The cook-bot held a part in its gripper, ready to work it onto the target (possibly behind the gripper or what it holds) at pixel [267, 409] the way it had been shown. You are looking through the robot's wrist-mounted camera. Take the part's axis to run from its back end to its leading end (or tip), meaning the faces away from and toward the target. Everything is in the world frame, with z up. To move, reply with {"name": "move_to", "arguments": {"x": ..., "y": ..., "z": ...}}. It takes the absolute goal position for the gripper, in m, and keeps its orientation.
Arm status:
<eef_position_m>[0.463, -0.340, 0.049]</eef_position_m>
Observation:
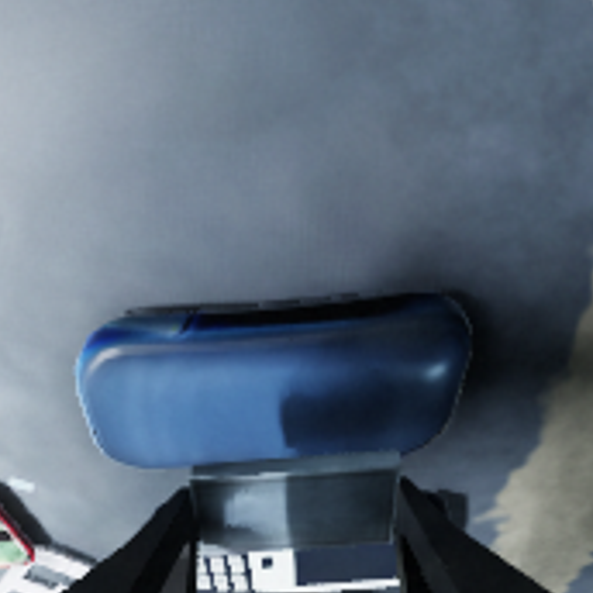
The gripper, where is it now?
[0.463, -0.340, 0.049]
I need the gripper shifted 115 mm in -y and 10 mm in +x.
{"name": "move_to", "arguments": {"x": 0.473, "y": -0.455, "z": 0.049}}
